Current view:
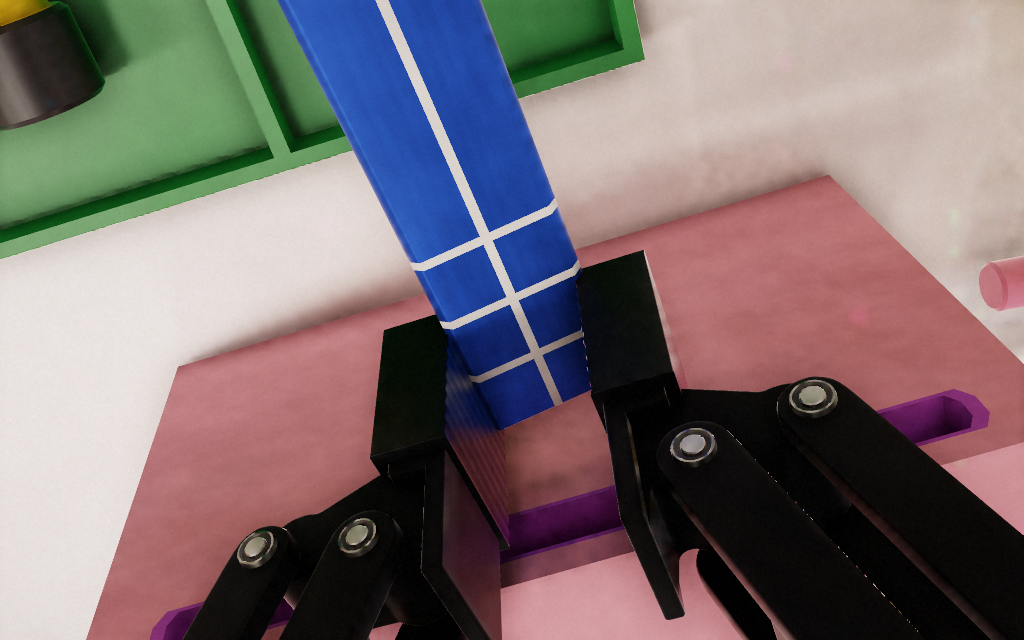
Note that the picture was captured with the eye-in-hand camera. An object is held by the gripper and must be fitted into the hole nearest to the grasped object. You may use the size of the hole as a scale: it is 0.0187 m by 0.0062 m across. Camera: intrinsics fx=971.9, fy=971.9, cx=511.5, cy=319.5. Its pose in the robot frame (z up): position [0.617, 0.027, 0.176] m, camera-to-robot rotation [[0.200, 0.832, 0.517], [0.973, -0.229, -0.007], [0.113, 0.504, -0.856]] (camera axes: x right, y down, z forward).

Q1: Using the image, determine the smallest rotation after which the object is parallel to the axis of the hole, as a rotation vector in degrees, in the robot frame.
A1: [0, -5, -5]
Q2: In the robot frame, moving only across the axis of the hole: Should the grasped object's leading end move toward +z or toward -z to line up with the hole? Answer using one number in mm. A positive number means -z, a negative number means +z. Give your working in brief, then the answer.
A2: Move to the right ≈ -4.2 mm, along [-0.06, 1.00, -0.05]
Move away from the viewer ≈ -8.9 mm, along [0.00, -0.05, -1.00]
z: -4.2 × -0.05 + -8.9 × -1.0 = 9.1 mm
Answer: -9.1
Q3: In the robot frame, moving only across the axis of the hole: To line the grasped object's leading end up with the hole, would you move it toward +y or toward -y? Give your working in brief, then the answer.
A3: Move to the right ≈ -4.2 mm, along [-0.06, 1.00, -0.05]
Move away from the viewer ≈ -8.9 mm, along [0.00, -0.05, -1.00]
y: -4.2 × 1.0 + -8.9 × -0.05 = -3.8 mm
Answer: -y
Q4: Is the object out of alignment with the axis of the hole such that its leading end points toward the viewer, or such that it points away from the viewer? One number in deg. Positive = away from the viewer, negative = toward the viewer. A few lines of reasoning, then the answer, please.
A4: If it were straight, the object would be seen about 54° from end-on
It's seen about 49° from end-on
Its tail end leans 54 - 49 = 5° toward the viewer, so its leading end points away from the viewer
Answer: +5
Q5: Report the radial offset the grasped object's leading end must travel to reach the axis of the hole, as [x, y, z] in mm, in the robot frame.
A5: [0.2, -3.8, 9.1]
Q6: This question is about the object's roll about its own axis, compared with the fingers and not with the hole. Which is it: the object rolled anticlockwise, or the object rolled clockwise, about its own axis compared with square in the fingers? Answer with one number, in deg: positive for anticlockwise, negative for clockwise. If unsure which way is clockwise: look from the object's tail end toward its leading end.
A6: +13
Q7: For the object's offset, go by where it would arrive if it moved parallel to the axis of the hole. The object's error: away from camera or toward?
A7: Away from the camera.
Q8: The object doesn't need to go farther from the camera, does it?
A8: No, it doesn't.
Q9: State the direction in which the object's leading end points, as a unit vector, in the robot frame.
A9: [0.98, 0.15, -0.09]
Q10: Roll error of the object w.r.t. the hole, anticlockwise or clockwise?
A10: Anticlockwise
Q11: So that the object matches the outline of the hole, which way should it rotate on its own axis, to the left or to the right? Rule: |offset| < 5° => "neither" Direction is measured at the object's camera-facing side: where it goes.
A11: Left
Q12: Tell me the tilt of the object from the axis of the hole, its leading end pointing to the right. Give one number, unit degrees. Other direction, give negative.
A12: +5
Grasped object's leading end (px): [557, 400]
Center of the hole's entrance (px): [558, 523]
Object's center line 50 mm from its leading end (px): [381, 0]
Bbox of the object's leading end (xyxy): [491, 364, 624, 438]
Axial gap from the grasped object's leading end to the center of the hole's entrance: 10.0 mm
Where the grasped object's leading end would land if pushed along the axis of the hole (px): [576, 464]
